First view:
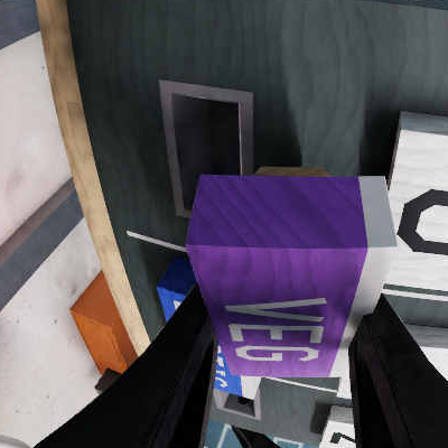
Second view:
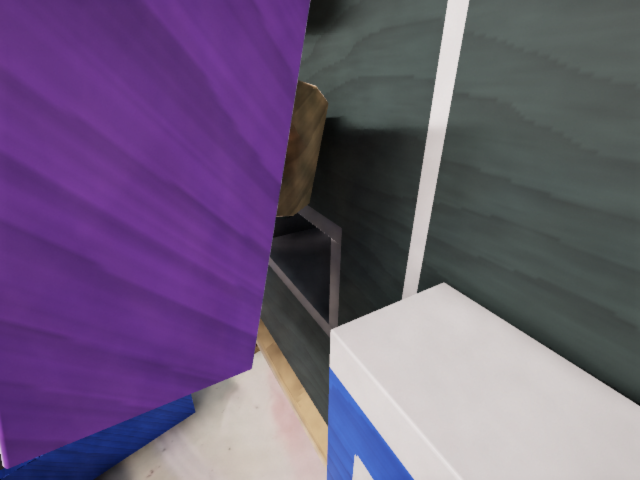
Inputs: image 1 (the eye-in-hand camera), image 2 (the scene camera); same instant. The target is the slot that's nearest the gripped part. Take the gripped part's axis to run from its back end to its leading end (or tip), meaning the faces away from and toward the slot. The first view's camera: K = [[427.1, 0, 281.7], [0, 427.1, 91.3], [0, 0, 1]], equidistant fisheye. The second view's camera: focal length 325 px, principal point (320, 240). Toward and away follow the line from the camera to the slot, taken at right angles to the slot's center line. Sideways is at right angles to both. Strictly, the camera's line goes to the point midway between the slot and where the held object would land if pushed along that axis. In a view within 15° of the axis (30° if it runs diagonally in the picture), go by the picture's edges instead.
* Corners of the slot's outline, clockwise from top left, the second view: (252, 179), (329, 238), (327, 321), (258, 242)

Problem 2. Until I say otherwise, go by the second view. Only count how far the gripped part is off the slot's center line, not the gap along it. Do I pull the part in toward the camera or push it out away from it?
Push it out away from the camera, 16 mm.
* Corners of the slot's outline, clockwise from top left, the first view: (172, 94), (239, 104), (243, 222), (185, 208)
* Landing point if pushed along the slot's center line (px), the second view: (291, 132)
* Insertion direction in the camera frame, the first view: [0.26, -0.41, 0.88]
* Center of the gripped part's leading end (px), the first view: (291, 213)
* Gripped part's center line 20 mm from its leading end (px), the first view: (290, 276)
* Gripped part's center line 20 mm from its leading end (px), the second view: (136, 118)
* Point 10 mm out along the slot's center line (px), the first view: (195, 181)
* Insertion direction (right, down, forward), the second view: [0.86, -0.23, 0.45]
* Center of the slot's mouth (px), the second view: (284, 240)
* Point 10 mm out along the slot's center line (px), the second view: (246, 250)
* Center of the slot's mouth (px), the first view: (209, 162)
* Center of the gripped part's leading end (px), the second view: (254, 136)

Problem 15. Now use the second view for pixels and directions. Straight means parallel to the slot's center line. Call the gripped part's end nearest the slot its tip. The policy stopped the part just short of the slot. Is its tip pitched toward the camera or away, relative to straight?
Its tip is pitched away from the camera.

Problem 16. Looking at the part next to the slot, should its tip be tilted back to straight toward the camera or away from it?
Its tip should be tilted back toward the camera.

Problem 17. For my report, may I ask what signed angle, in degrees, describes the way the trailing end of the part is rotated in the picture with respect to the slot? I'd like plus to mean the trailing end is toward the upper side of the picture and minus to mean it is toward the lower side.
+9°

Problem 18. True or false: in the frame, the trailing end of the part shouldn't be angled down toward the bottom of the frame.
False
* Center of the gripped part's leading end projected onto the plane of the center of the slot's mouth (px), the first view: (297, 196)

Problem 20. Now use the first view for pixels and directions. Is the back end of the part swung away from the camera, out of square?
Yes

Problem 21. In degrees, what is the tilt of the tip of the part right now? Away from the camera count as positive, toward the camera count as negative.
-5°

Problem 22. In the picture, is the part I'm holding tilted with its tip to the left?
Yes

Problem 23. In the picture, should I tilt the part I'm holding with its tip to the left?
No
